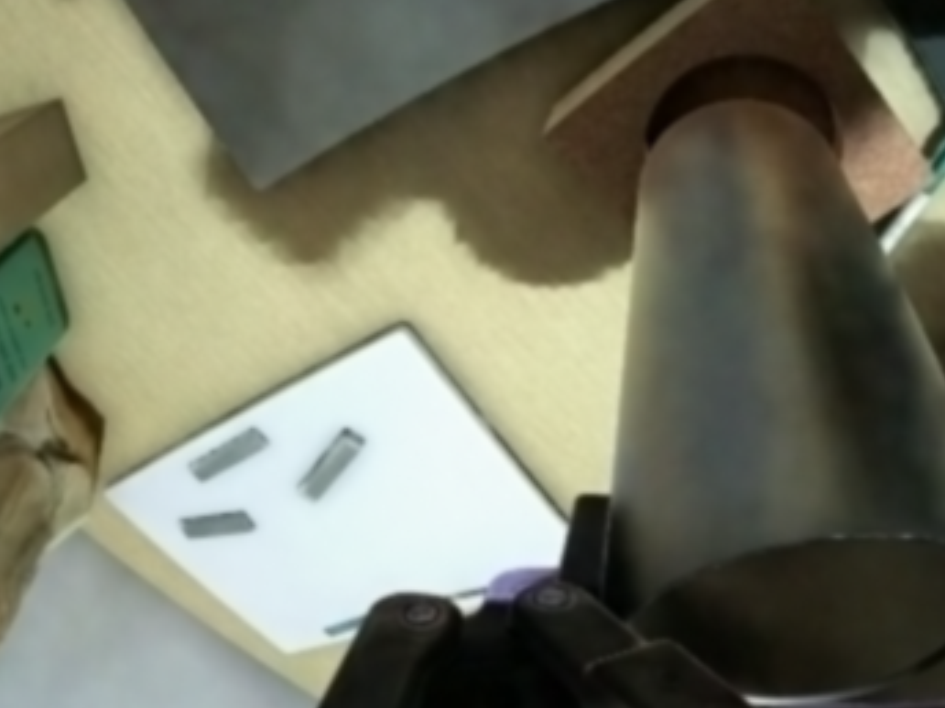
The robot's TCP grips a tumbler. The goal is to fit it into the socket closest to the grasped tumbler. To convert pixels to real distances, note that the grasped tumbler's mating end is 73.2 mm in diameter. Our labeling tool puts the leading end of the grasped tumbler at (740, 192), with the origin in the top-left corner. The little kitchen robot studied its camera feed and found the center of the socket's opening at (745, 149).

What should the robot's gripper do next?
Shift the tumbler 5.1 mm to the right and 7.4 mm toward the viewer. Then guide it straight in.
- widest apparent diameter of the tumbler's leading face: 199 px
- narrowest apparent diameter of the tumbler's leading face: 177 px
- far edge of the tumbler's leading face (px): (758, 275)
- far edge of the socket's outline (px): (763, 235)
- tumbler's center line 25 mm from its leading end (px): (746, 224)
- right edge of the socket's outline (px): (842, 131)
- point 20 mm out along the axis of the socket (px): (749, 169)
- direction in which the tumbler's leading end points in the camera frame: [0.04, -0.66, 0.75]
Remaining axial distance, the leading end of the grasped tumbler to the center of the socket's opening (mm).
Hard to tell from this far: probably 3 to 35 mm. A closer look would settle it.
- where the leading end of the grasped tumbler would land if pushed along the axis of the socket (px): (735, 169)
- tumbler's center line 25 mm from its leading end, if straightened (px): (746, 223)
